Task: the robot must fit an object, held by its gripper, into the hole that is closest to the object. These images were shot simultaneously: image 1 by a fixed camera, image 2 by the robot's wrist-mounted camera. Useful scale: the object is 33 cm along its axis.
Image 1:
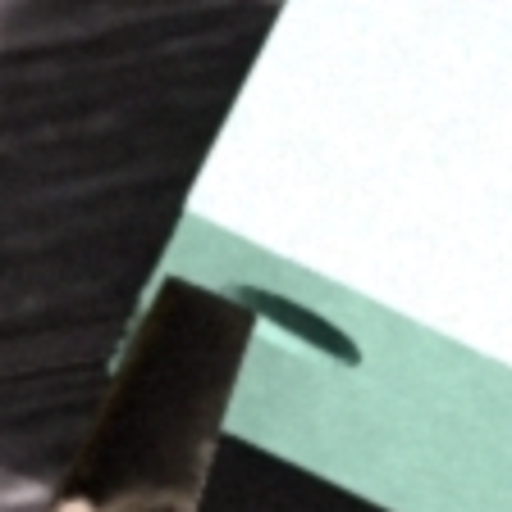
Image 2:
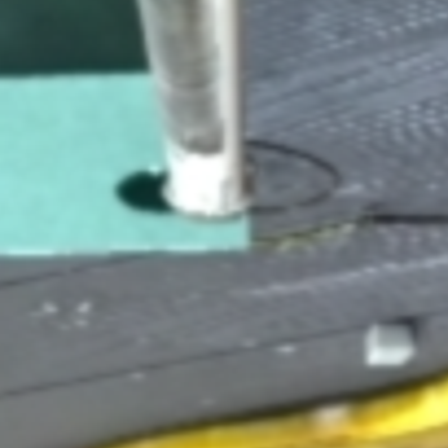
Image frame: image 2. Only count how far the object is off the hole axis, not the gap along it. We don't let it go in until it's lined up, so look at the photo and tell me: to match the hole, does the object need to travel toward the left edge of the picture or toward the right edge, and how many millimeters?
Toward the left edge, 5.2 mm

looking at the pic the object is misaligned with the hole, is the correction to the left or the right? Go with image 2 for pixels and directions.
to the left

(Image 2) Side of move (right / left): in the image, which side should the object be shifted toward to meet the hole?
Left

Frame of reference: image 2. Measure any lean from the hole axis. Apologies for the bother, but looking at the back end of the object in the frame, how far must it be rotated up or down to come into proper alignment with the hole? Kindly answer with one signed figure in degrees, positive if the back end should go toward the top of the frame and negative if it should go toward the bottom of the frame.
-6°

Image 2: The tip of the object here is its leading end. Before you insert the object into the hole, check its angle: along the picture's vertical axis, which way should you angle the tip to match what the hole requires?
Up

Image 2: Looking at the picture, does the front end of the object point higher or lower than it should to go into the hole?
lower

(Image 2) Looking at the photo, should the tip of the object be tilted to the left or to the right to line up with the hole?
To the left.

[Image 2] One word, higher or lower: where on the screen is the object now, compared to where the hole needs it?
lower
